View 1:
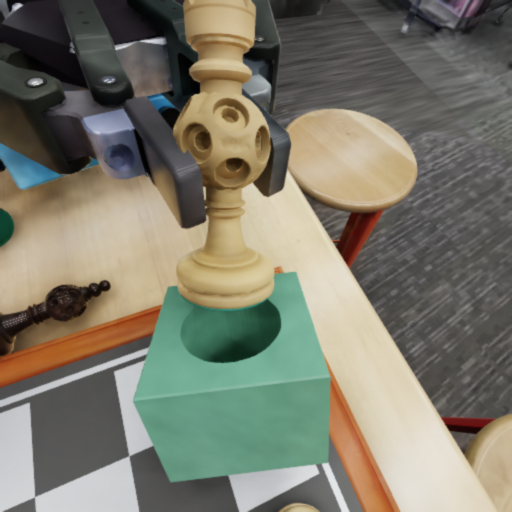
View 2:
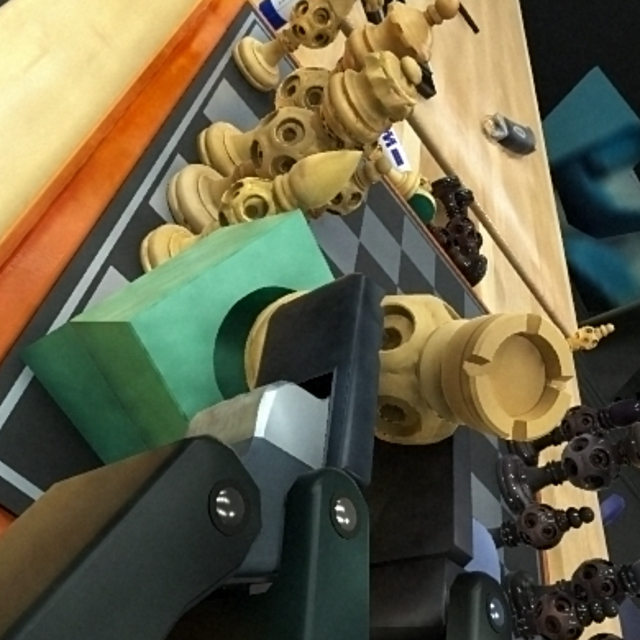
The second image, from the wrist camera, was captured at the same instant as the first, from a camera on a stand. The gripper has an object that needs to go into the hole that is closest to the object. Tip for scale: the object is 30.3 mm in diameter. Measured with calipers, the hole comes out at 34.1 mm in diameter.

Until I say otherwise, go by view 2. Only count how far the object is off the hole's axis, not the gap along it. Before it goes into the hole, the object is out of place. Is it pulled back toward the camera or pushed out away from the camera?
Pulled back
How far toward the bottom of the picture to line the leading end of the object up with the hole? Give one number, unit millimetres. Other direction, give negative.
0
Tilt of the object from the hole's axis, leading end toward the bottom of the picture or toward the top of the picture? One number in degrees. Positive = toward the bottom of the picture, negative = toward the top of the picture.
1
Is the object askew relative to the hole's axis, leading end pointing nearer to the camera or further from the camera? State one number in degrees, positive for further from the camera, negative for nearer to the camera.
11
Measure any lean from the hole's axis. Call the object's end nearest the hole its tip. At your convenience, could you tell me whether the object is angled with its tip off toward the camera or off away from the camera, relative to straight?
Away
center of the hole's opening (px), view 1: [231, 323]
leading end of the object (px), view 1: [226, 288]
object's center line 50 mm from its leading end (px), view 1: [224, 117]
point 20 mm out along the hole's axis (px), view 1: [222, 274]
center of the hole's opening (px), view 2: [276, 356]
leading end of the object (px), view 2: [305, 358]
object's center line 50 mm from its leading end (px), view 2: [424, 365]
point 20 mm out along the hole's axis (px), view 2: [324, 360]
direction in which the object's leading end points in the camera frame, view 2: [-0.38, 0.05, 0.92]
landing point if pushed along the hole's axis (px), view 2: [273, 356]
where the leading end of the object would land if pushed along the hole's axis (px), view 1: [232, 321]
